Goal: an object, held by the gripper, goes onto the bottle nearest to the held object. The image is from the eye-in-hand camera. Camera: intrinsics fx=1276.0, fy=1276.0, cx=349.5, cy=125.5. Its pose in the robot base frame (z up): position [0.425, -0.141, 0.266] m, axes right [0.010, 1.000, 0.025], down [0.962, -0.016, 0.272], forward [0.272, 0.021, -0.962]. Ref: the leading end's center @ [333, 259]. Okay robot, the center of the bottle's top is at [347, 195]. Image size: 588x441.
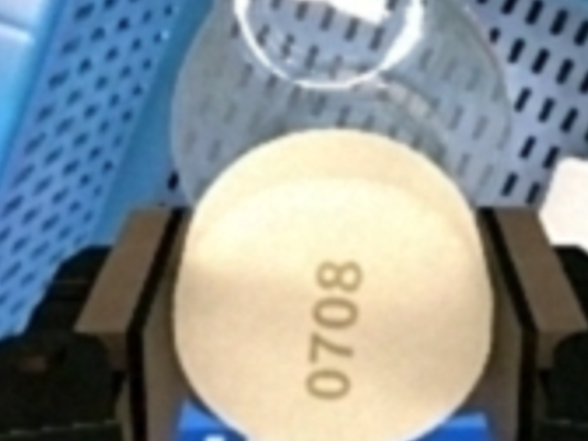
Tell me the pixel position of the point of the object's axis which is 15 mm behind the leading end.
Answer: [333, 324]
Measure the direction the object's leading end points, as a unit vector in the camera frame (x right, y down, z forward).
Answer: [-0.01, -0.39, 0.92]
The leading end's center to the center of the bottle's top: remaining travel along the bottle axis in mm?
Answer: 32 mm
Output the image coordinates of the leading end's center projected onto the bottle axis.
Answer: [353, 280]
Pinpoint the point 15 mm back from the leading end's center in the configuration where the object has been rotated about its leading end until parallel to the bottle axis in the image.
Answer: [335, 309]
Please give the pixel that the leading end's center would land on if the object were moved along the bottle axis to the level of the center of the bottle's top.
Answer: [330, 177]
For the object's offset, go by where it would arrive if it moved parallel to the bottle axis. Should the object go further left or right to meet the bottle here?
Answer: right
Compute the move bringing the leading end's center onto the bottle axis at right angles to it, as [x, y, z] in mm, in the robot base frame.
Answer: [2.9, 2.4, 0.0]
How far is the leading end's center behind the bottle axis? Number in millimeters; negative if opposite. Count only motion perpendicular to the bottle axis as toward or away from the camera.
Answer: -3
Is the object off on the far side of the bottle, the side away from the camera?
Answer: No
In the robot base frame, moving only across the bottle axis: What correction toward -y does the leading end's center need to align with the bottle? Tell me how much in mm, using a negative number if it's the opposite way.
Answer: -2
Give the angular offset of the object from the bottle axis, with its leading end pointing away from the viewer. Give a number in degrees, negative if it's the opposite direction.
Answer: -7
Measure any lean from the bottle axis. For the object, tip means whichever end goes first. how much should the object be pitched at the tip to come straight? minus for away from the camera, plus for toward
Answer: -7°
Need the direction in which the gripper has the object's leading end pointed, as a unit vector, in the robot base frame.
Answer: [-0.12, 0.01, -0.99]
